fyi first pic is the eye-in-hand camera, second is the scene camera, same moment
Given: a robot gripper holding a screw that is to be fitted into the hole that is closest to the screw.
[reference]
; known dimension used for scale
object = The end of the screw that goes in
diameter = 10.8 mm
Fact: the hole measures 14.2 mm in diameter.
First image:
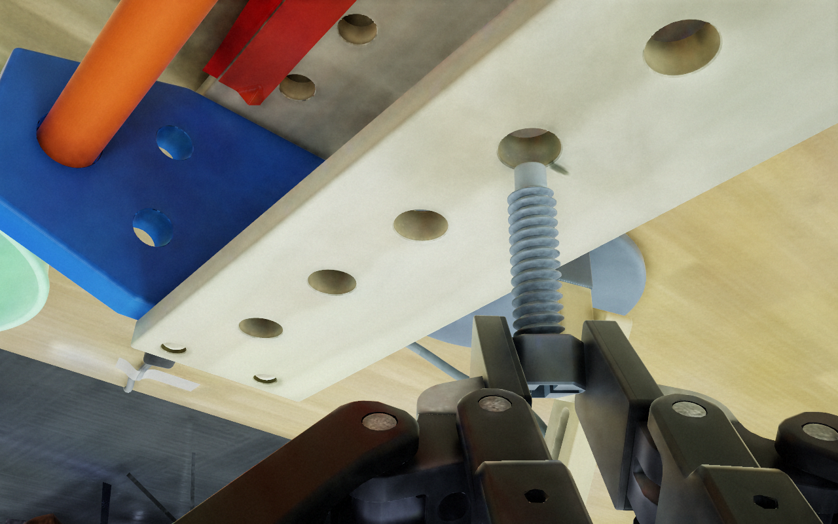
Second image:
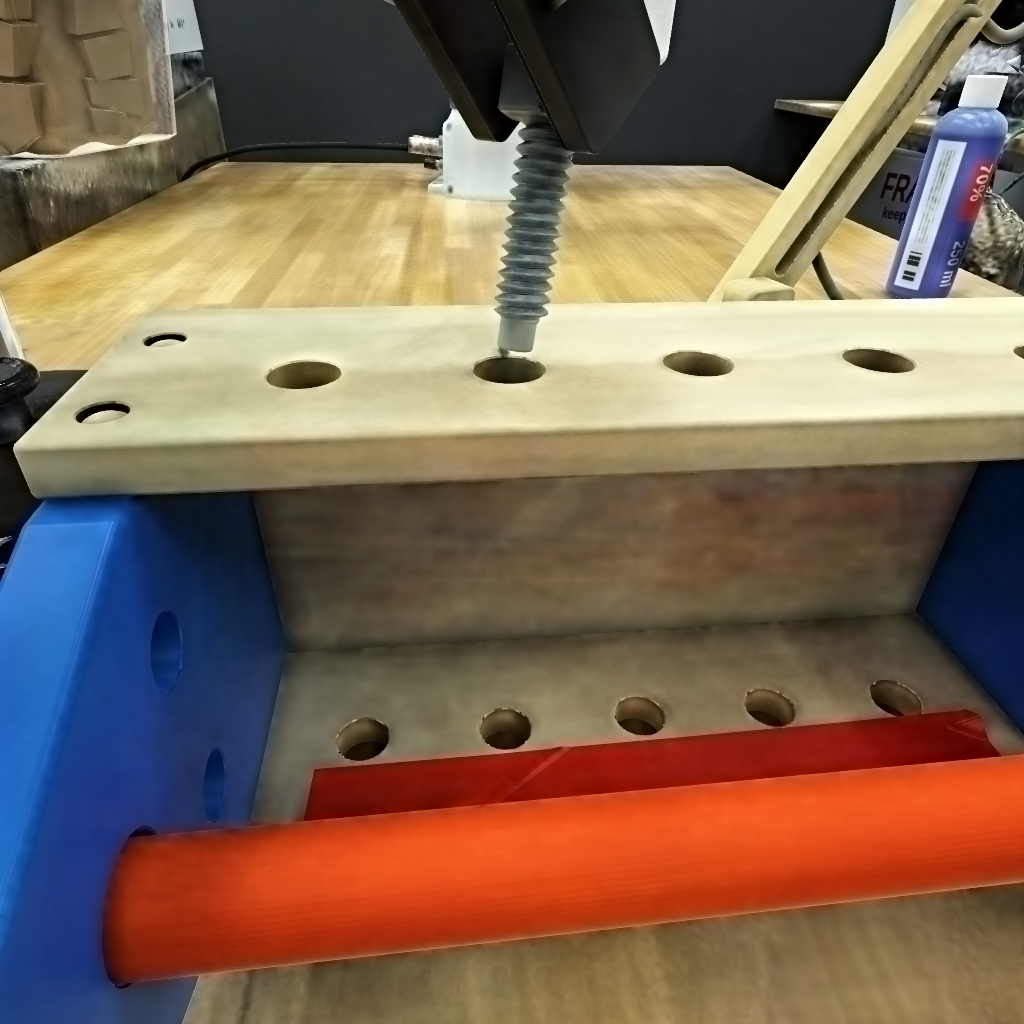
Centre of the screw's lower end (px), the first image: [529, 167]
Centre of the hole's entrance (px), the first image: [529, 150]
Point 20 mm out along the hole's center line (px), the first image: [533, 221]
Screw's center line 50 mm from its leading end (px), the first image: [542, 385]
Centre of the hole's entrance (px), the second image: [508, 369]
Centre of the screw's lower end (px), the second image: [514, 349]
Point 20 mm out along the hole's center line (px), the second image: [509, 268]
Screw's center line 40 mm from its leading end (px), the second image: [549, 127]
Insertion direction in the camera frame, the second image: [-0.02, 0.83, 0.55]
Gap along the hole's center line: 4 mm
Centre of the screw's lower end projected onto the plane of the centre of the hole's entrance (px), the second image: [514, 366]
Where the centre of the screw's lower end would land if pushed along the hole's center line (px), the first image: [529, 155]

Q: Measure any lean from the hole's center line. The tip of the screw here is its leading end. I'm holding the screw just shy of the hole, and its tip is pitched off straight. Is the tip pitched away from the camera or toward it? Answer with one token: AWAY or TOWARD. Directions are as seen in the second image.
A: TOWARD

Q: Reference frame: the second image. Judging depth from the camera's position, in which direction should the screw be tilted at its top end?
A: Toward the camera's position

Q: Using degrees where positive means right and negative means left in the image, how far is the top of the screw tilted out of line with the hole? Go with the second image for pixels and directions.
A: 8°

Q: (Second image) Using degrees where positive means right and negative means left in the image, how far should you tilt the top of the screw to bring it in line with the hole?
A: -8°

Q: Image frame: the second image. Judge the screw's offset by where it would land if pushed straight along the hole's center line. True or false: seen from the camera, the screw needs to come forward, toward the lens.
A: True

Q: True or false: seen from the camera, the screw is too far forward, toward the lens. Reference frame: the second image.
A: False

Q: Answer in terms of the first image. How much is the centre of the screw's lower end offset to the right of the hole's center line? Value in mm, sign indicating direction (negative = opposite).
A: 0
